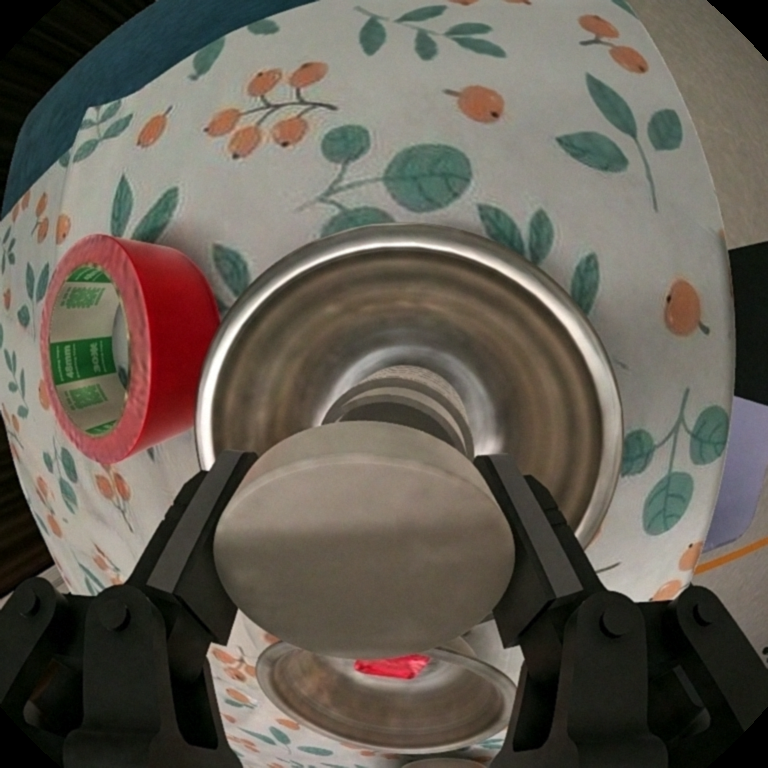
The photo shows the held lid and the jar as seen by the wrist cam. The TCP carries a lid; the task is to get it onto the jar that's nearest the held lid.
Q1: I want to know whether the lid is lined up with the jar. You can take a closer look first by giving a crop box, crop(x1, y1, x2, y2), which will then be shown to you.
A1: crop(200, 310, 570, 680)
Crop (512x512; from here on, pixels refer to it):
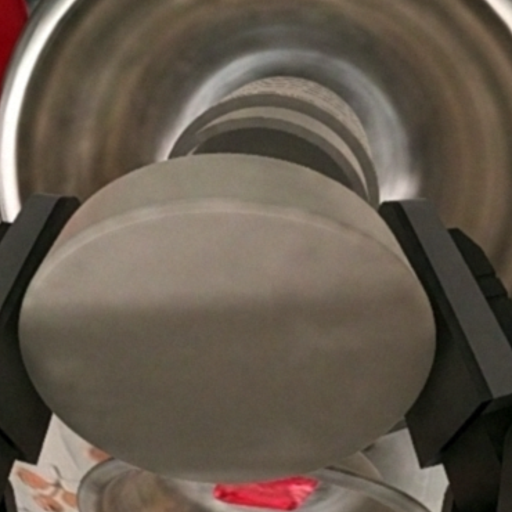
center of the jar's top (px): (259, 226)
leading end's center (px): (227, 322)
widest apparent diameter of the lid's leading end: 360 px
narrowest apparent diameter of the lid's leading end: 273 px
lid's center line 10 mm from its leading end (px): (226, 374)
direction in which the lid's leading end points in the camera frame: [-0.03, -0.27, 0.96]
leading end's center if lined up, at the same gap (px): (225, 311)
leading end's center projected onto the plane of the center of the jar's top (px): (260, 235)
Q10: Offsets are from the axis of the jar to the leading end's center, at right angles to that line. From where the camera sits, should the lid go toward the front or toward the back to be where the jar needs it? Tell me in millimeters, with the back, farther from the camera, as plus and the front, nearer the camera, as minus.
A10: -1.7 mm
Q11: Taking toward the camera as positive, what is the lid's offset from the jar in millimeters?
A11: -1.7 mm
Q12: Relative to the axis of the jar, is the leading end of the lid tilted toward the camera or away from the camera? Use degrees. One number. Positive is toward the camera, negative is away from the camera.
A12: 3
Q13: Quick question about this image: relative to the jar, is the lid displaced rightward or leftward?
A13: It's displaced rightward.
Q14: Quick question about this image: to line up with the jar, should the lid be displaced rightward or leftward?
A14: It should be displaced leftward.
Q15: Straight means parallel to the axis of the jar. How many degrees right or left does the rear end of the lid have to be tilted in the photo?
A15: 13° left.
